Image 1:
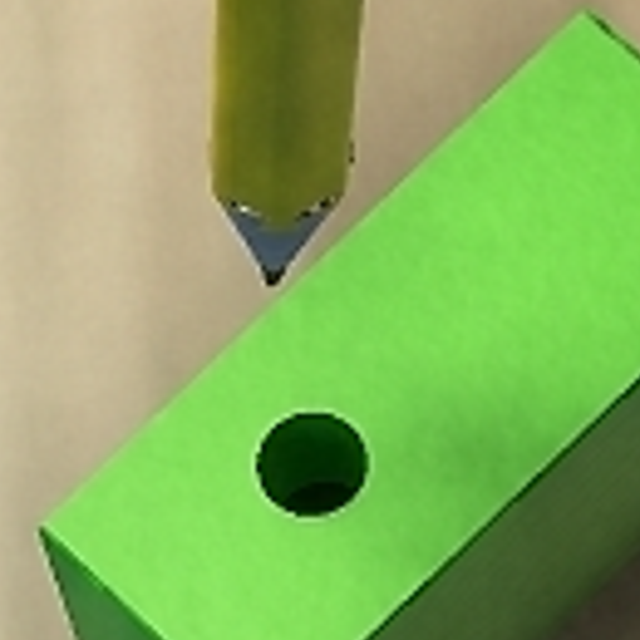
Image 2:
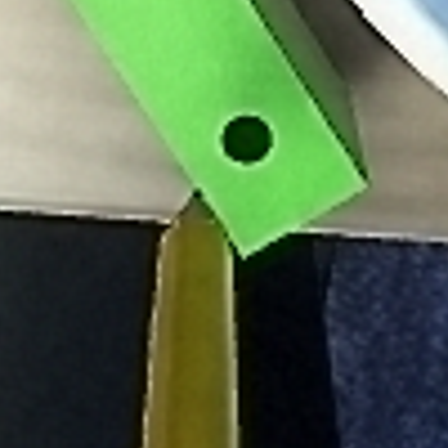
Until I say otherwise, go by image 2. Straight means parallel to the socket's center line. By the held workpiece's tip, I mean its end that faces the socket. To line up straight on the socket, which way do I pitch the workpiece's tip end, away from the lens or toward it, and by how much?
Toward the lens, 5°

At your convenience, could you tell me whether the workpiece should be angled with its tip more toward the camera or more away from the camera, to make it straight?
Toward

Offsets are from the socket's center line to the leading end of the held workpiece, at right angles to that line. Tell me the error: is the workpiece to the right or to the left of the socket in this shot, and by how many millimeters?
To the left, 5.8 millimeters

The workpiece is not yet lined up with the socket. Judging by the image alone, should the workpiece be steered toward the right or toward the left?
Toward the right
